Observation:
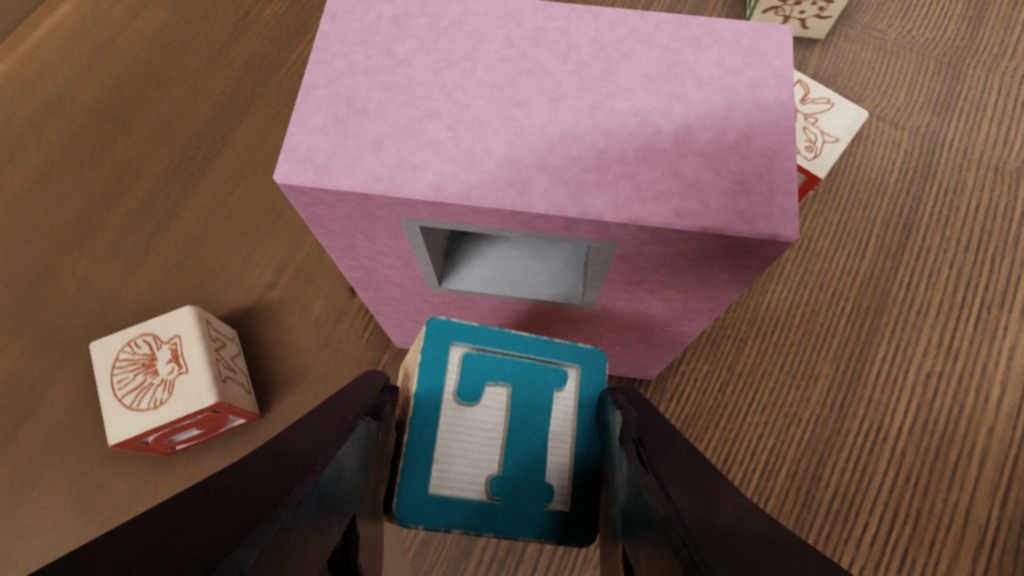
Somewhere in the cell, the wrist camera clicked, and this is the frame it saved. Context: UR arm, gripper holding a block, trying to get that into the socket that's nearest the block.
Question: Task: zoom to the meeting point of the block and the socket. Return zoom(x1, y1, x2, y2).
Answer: zoom(280, 66, 790, 576)
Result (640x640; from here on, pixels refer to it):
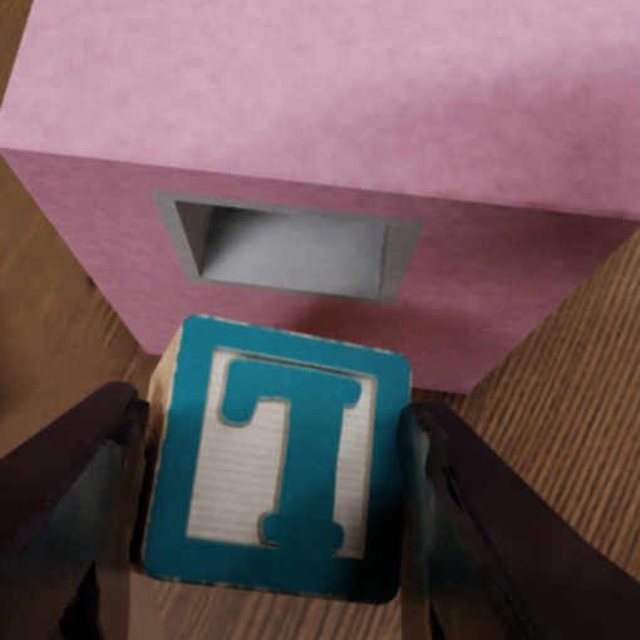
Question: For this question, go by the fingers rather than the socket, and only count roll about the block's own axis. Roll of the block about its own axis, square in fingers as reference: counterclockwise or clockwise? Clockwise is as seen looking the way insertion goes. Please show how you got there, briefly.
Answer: Across its leading end, its midline runs from (168, 339) to (369, 376)
Square in the fingers, that would run from (168, 347) to (376, 370)
So it's rolled about 15° clockwise
Answer: Clockwise
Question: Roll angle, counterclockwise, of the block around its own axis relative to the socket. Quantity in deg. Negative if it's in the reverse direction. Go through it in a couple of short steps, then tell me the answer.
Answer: Across its leading end, its midline runs from (168, 339) to (369, 376)
Matched to the socket, that would run from (168, 347) to (376, 370)
So it's rolled about 17° clockwise
Answer: -17
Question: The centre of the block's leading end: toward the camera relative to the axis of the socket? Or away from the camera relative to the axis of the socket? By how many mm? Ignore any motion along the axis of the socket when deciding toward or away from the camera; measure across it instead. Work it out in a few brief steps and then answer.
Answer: Leading end at (271, 358), socket at (288, 255)
Gap along the axis ≈ 17.5 mm
Pushed straight in, it lands at (288, 246)
Its miss has a component of 9.5 px toward the camera
Scale that way ≈ 2.45 px/mm
Offset = 9.5 / 2.45 = 3.9 mm
Answer: Toward, 3.9 mm
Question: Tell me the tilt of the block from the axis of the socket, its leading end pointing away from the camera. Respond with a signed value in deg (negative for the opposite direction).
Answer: 1
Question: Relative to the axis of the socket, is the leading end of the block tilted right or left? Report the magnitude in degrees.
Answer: Left, 1°
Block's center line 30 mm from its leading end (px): (243, 584)
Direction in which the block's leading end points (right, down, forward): [0.11, -0.93, 0.36]
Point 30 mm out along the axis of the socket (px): (260, 450)
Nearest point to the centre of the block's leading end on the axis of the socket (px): (272, 365)
